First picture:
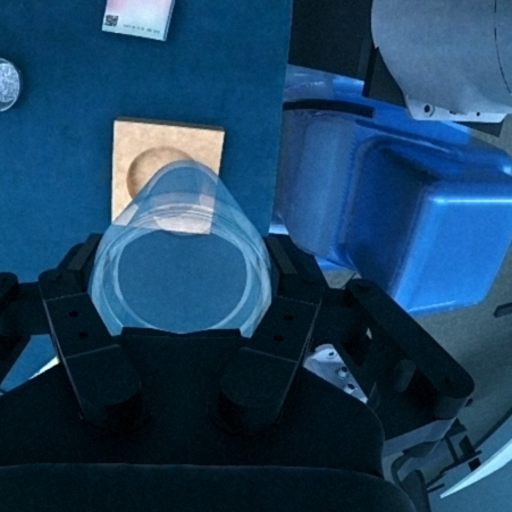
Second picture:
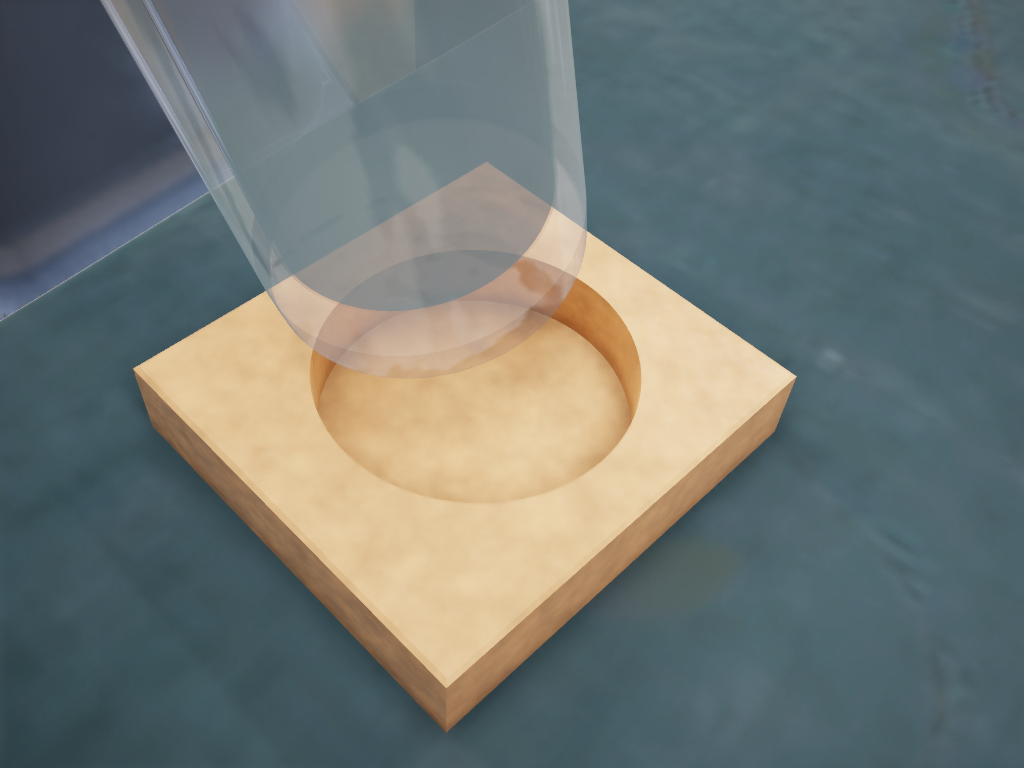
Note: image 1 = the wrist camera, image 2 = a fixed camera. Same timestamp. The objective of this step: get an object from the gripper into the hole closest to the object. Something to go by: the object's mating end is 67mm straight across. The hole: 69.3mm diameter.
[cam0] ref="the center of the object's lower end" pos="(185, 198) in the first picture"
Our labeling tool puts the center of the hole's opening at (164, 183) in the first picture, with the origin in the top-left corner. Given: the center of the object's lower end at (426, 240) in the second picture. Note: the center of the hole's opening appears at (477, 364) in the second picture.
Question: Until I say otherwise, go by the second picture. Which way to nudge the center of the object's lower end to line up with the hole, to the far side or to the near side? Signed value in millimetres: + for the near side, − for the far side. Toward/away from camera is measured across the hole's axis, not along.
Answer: 17
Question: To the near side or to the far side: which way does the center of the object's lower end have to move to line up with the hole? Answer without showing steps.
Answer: Near side
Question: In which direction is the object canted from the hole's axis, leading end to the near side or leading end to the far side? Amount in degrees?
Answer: Far side, 10°
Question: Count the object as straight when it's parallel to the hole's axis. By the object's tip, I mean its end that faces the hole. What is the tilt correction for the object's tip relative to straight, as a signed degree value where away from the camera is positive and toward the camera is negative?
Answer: -10°
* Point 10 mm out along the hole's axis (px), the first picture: (163, 187)
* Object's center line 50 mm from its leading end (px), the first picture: (185, 211)
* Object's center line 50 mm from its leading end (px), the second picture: (369, 58)
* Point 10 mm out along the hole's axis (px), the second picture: (478, 332)
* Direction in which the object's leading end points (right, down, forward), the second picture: [0.12, 0.49, 0.87]
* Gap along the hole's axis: 19 mm
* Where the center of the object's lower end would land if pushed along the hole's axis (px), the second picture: (427, 303)
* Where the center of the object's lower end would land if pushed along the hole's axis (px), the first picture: (186, 189)
